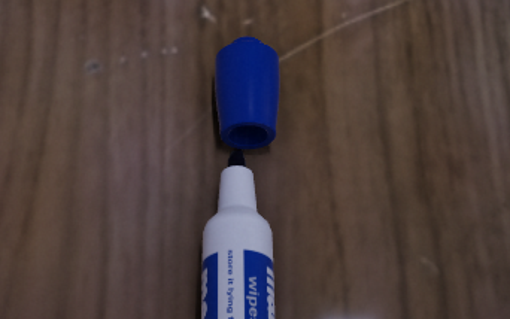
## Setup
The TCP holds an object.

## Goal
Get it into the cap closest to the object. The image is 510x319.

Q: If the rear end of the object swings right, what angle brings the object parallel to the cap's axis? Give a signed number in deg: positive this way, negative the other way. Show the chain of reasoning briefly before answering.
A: Leading end at [234, 149]
30 mm back along its center line: [235, 245]
If it were straight, that would be at [235, 251]
The difference has a component of 0.1 px left
At about 3.82 px/mm, that's 0.1 / 3.82 = 0.0 mm
Its rear end leans asin(0.0 / 30) = 0° that way
Answer: 0
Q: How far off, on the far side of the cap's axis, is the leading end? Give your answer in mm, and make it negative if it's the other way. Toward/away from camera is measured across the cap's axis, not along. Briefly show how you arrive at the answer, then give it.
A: Leading end at [234, 149], cap at [248, 136]
Gap along the axis ≈ 2.1 mm
Pushed straight in, it lands at [234, 142]
Its miss has a component of 6.0 px farther from the camera
Scale that way ≈ 1.84 px/mm
Offset = 6.0 / 1.84 = 3.3 mm
Answer: 3.3
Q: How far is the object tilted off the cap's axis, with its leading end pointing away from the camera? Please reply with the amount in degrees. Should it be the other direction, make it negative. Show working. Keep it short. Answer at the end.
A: Leading end at [234, 149]
30 mm back along its center line: [235, 245]
If it were straight, that would be at [235, 251]
The difference has a component of 5.2 px closer to the camera
At about 1.34 px/mm, that's 5.2 / 1.34 = 3.9 mm
Its rear end leans asin(3.9 / 30) = 7° that way, so its leading end points farther from the camera
Answer: 7
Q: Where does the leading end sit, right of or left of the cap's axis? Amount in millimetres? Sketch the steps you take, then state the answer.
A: Leading end at [234, 149], cap at [248, 136]
Gap along the axis ≈ 2.1 mm
Pushed straight in, it lands at [234, 142]
Its miss has a component of 13.5 px left
Scale that way ≈ 3.64 px/mm
Offset = 13.5 / 3.64 = 3.7 mm
Answer: left, 3.7 mm
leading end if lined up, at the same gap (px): [248, 143]
